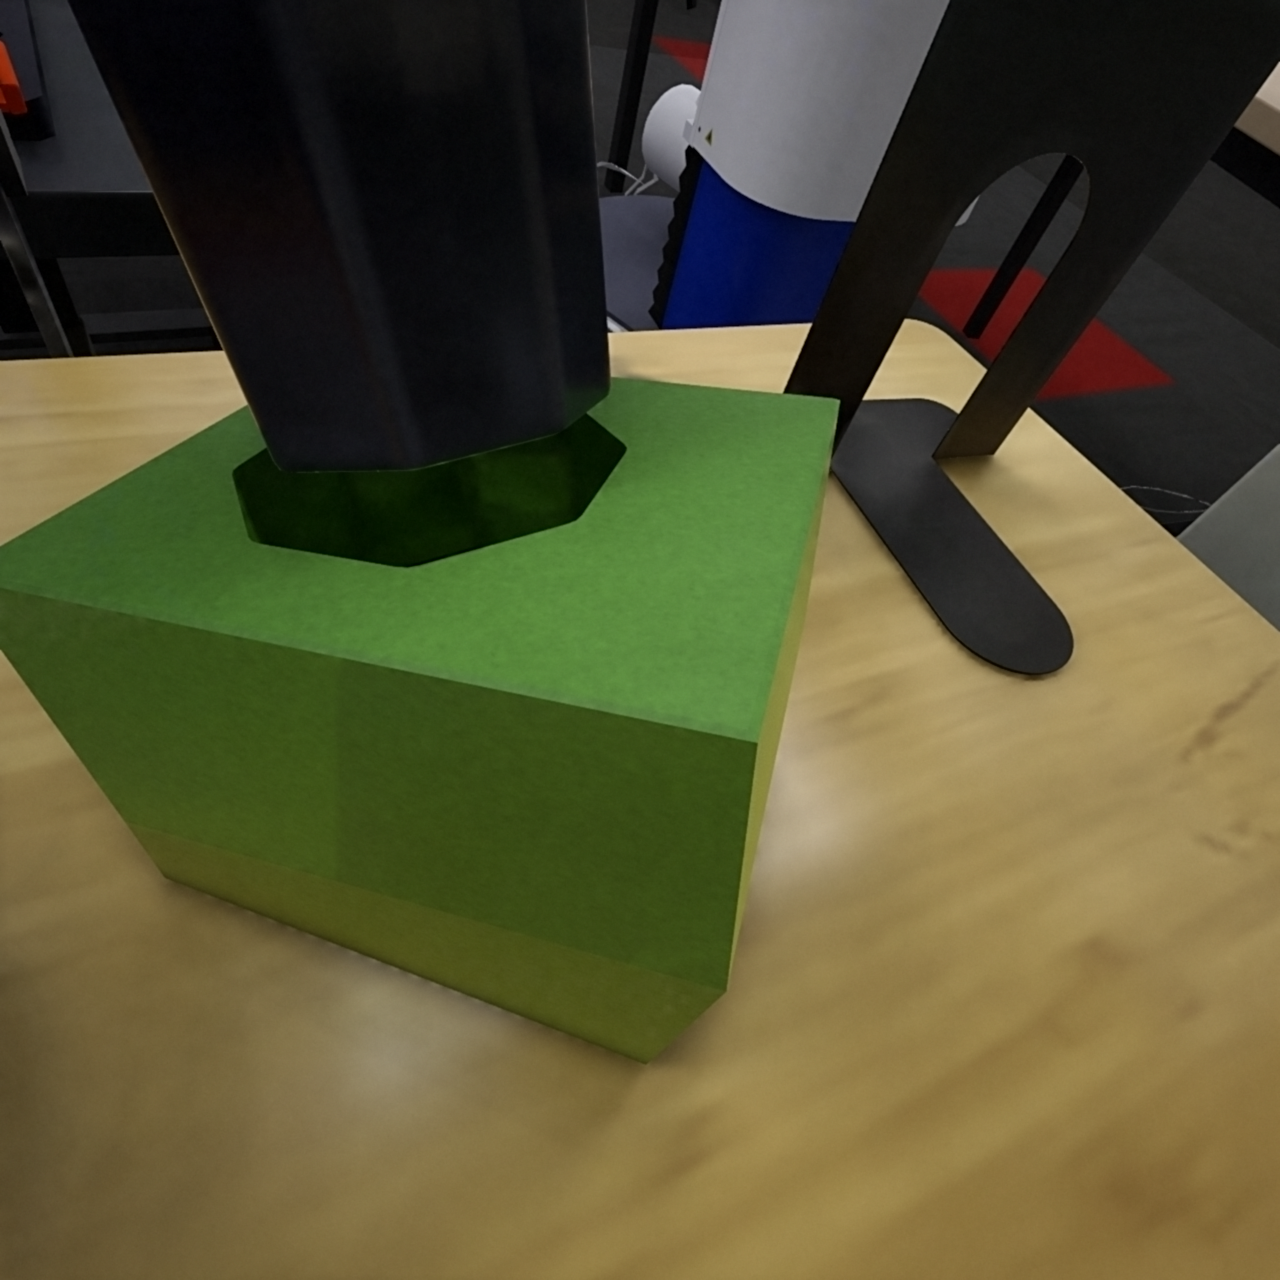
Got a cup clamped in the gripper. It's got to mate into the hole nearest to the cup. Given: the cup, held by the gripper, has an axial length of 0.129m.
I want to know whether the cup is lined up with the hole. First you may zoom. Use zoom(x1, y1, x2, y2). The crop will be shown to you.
zoom(0, 0, 730, 730)
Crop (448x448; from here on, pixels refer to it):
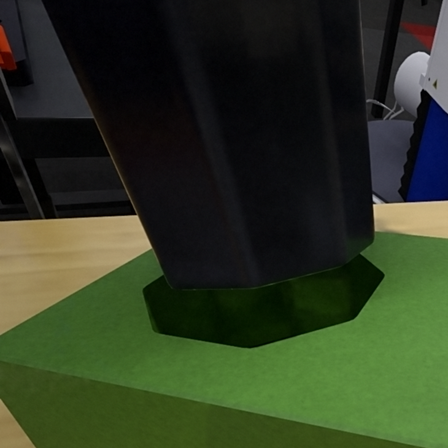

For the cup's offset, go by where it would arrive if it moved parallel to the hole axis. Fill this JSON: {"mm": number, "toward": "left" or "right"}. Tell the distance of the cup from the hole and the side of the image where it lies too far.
{"mm": 2.5, "toward": "right"}

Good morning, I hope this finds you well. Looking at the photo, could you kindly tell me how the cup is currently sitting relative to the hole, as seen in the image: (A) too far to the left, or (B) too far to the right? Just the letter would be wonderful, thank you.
B

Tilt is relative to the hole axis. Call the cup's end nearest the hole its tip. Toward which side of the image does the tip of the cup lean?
Right

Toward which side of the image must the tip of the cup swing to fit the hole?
Left

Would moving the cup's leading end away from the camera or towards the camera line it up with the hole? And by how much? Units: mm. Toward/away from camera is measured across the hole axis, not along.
towards, 2.5 mm

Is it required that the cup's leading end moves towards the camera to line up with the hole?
yes

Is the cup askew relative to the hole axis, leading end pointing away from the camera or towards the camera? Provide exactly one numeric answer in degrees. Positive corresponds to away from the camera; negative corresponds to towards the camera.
-10

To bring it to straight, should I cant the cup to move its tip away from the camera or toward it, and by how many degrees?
Tip away from the camera, 10°

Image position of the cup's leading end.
(271, 258)

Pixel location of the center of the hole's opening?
(266, 281)

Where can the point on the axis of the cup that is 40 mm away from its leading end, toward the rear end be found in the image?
(225, 76)

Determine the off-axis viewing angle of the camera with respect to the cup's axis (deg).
78°

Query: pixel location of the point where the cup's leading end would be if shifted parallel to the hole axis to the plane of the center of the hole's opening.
(274, 276)

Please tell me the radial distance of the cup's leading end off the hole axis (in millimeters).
3.6 mm
